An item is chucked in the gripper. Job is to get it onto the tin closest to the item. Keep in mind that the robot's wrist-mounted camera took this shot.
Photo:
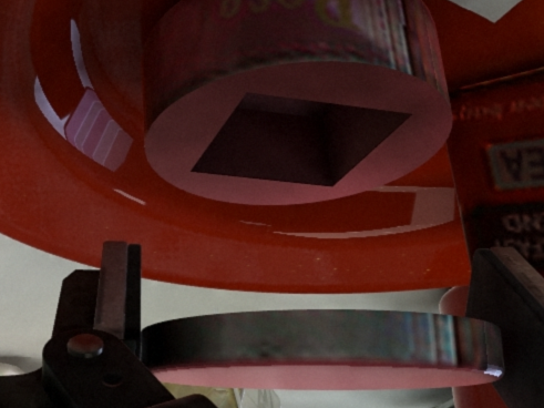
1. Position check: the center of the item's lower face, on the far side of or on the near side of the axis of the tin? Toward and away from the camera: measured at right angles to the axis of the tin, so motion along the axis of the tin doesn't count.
Near side
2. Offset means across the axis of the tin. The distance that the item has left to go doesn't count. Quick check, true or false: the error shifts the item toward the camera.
True
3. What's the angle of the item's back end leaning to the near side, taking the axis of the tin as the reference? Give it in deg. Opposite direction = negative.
-8
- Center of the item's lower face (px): [312, 334]
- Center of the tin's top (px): [294, 144]
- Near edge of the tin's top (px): [285, 63]
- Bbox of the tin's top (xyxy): [143, 60, 452, 205]
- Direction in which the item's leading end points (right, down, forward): [0.02, -0.94, 0.34]
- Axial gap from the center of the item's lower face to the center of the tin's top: 42.9 mm
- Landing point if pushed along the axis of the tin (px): [290, 136]
